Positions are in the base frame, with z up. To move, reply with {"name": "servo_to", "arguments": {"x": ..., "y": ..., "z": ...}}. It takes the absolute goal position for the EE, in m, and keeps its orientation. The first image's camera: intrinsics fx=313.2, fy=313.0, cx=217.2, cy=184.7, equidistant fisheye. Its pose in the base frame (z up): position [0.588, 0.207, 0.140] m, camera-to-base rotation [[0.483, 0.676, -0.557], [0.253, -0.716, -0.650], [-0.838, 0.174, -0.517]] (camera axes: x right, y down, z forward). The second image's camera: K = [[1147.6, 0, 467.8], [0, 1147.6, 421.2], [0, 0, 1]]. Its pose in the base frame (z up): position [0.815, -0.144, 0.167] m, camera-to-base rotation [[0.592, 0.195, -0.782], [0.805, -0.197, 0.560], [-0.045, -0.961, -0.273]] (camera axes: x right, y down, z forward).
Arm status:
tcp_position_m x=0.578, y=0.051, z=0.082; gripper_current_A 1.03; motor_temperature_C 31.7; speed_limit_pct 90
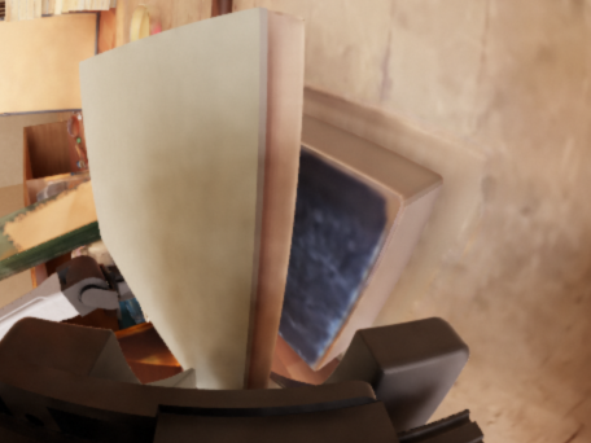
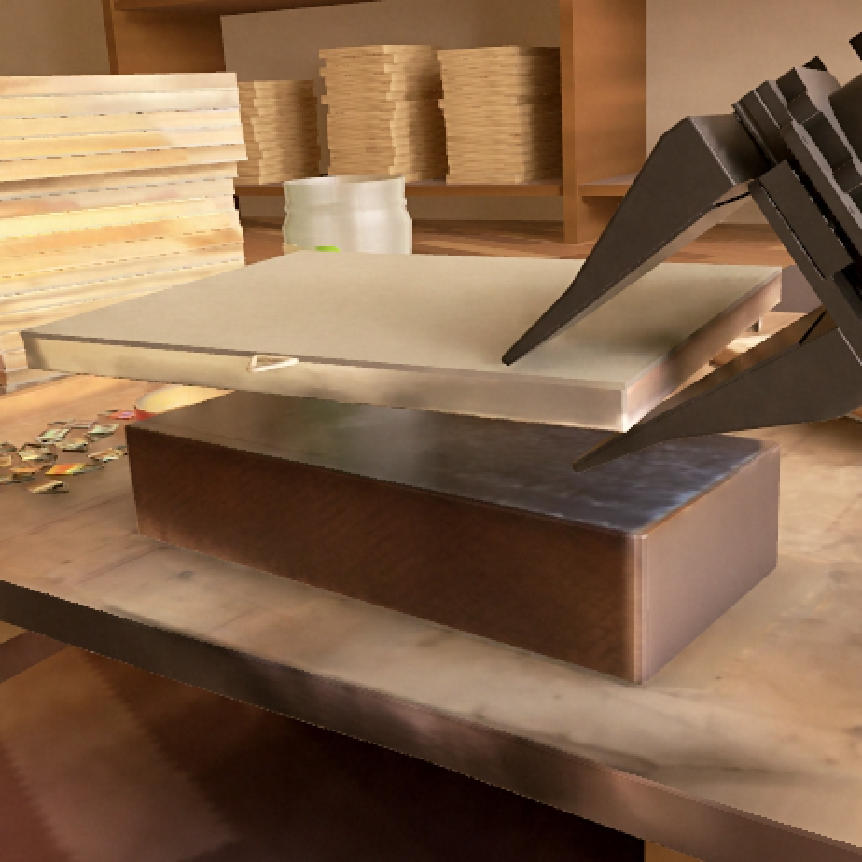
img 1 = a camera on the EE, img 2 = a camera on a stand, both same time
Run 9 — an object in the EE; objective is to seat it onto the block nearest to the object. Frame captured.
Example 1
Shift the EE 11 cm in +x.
{"name": "servo_to", "arguments": {"x": 0.688, "y": 0.051, "z": 0.082}}
